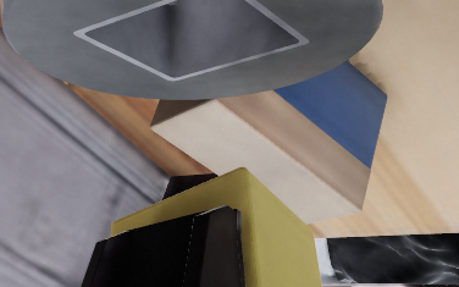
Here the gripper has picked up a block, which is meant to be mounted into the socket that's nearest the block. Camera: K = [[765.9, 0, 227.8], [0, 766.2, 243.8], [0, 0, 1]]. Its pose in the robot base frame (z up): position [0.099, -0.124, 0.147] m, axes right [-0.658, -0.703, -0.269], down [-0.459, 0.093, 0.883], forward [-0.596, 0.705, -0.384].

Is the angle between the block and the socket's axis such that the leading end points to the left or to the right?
Left

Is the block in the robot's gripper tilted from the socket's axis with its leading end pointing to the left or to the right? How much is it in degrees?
1.7 deg left

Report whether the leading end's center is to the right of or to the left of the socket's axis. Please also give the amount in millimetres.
2.1 mm right

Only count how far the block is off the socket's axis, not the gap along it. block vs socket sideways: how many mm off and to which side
2.1 mm, right

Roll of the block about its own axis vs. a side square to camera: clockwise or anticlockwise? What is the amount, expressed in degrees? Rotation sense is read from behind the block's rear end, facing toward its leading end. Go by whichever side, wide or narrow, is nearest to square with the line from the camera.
29.8 deg anticlockwise

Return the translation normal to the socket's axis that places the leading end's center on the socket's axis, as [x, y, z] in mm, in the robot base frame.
[1.9, 0.9, 0.9]

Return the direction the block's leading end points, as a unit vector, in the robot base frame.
[0.15, 0.33, -0.93]

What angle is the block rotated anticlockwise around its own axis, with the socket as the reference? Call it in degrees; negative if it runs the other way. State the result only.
-1.6

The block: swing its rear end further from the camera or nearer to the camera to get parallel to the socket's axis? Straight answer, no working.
Further
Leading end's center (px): (214, 224)
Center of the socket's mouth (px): (195, 37)
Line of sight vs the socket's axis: 66.1 deg
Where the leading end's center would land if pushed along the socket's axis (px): (205, 39)
